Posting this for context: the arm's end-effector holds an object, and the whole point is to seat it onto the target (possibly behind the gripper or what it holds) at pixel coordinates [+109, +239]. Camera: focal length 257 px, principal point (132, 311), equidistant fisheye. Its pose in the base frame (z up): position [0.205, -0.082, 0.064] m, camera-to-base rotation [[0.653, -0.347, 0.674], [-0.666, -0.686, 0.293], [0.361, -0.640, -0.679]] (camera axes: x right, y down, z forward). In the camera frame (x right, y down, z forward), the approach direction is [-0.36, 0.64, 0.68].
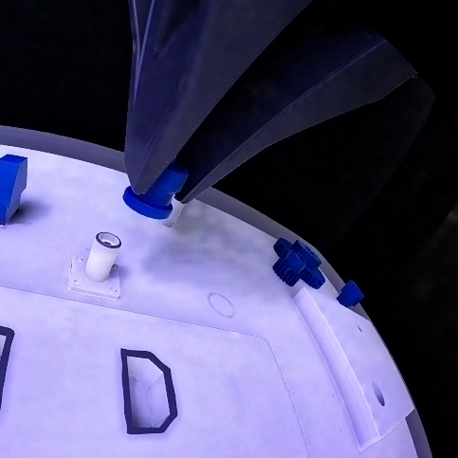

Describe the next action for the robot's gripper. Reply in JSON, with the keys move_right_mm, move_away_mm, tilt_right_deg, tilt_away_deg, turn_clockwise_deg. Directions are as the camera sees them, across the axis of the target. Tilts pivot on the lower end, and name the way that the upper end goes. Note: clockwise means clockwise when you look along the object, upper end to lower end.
{"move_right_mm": -6.3, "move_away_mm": -1.1, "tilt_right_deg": 0, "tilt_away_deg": 1, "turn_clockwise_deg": 0}
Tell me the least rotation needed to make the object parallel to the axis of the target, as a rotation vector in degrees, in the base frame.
[-1, 1, 0]
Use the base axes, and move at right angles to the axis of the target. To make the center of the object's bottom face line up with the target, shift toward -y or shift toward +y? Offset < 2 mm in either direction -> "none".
+y
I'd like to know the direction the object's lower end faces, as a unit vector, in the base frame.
[0.01, 0.02, -1.00]
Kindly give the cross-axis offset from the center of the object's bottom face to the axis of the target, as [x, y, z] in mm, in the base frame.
[-4.5, 4.5, 0.0]
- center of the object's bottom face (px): (145, 206)
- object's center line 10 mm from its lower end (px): (160, 176)
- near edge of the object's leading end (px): (142, 216)
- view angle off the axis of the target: 59.9°
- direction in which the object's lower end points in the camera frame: [-0.36, 0.62, 0.69]
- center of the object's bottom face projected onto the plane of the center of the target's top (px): (128, 244)
